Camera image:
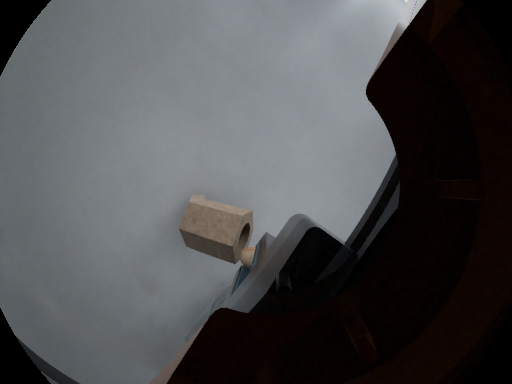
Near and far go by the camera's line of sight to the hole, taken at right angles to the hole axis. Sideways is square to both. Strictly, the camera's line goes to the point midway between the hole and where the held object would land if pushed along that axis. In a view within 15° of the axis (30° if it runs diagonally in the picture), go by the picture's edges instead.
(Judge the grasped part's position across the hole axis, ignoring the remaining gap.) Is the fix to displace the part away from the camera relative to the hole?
Yes
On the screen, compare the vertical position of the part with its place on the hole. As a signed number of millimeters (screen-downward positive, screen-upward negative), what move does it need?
-10 mm
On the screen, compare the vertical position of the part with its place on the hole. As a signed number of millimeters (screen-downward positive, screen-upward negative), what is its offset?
+10 mm
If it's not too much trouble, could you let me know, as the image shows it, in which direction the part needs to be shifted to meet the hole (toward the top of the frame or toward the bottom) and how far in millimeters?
Toward the top of the frame, 10 mm
